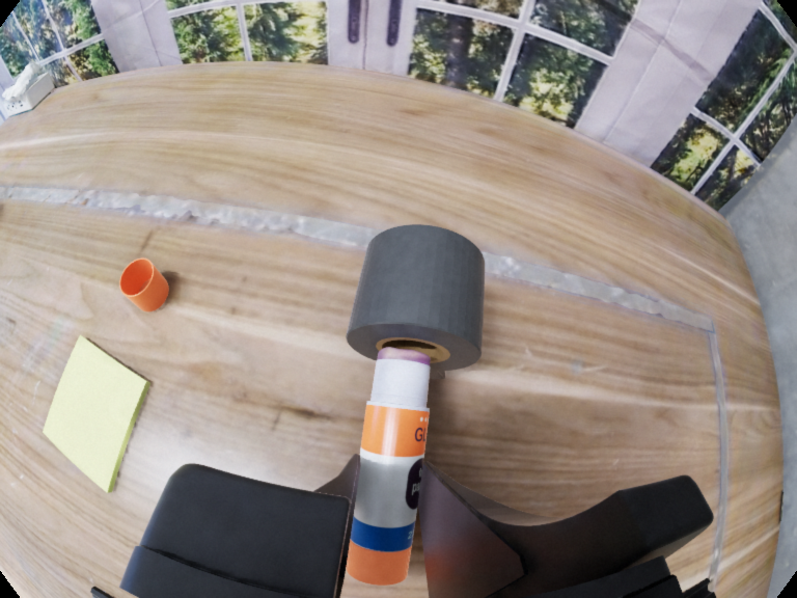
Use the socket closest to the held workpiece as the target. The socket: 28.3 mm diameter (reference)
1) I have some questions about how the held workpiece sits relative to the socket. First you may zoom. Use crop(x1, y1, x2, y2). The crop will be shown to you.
crop(230, 260, 510, 540)
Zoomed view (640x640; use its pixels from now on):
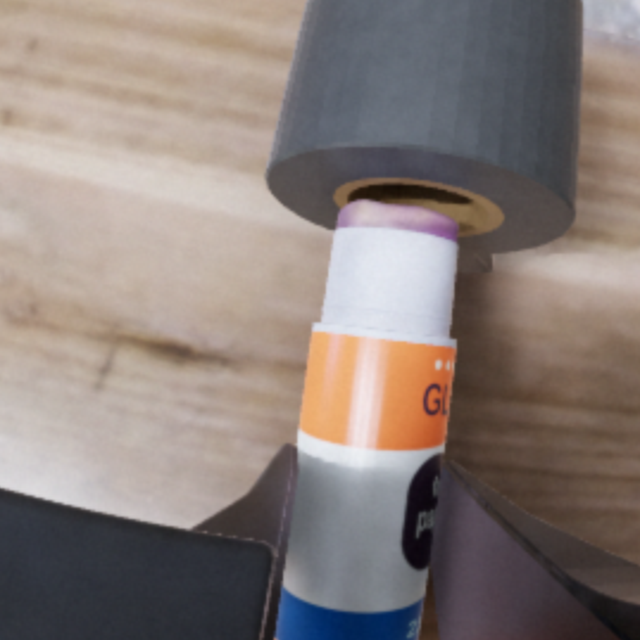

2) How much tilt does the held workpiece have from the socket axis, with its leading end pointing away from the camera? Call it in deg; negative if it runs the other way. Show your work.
If it were straight, the held workpiece would be seen about 72° from end-on
It's seen about 79° from end-on
Its back end leans 79 - 72 = 7° further from the camera, so its leading end points nearer to the camera
Answer: -7

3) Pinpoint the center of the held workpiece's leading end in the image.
[399, 210]

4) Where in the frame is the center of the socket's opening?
[418, 210]

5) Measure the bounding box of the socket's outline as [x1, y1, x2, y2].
[347, 183, 489, 232]

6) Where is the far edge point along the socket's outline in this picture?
[414, 230]

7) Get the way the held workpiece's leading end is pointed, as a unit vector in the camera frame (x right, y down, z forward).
[0.12, -0.93, 0.34]

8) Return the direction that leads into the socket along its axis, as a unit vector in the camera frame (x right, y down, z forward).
[0.15, -0.88, 0.46]

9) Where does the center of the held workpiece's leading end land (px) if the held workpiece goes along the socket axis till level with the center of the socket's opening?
[400, 206]
